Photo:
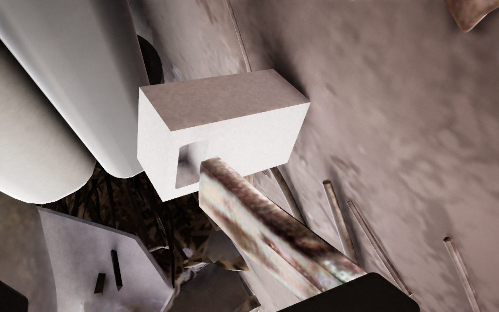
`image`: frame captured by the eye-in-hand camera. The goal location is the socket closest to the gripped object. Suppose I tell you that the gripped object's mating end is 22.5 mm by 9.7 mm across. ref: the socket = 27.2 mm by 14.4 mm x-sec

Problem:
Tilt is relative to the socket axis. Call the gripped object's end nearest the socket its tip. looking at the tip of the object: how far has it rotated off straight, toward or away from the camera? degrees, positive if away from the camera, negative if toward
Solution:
+2.2°
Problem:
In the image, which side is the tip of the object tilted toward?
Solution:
Left
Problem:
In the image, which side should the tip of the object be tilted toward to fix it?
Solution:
Right
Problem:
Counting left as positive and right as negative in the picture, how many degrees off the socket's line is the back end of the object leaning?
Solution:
-11.0°
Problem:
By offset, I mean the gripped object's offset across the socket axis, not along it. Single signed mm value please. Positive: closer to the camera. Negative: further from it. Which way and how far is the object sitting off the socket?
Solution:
9.8
